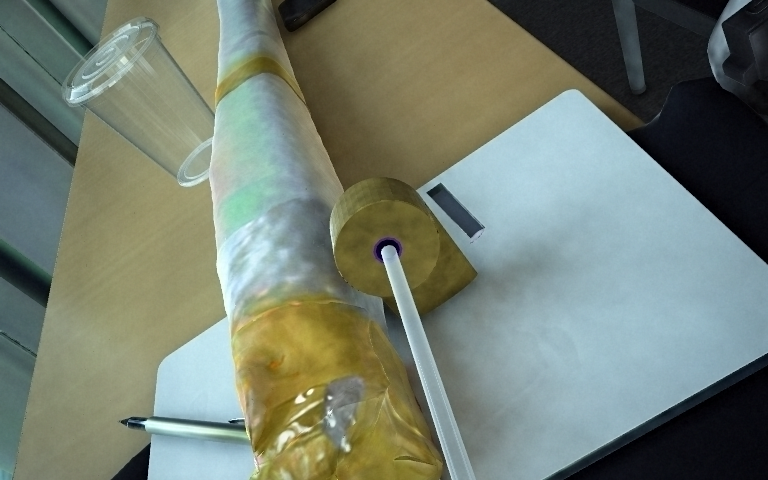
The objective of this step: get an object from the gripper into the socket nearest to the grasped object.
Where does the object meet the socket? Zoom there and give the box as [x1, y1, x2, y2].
[340, 190, 450, 300]
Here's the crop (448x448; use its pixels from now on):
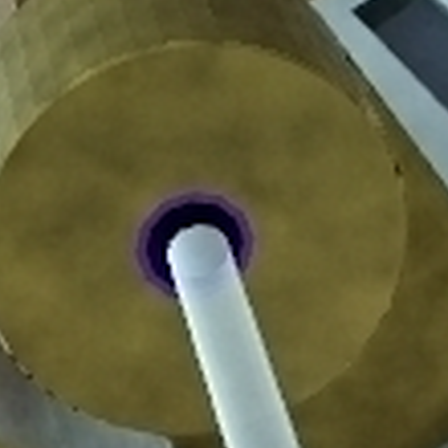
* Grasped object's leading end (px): (198, 251)
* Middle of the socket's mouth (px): (194, 246)
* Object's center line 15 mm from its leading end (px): (227, 339)
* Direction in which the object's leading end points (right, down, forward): [-0.17, -0.51, 0.84]
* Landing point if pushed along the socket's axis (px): (186, 214)
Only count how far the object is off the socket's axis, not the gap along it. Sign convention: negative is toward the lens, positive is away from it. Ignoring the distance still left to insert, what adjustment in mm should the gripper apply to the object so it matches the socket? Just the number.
3.6
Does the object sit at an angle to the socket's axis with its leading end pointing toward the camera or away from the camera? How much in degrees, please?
7° toward
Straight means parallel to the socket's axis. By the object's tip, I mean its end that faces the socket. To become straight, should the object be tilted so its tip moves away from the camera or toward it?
It should be tilted so its tip moves away from the camera.
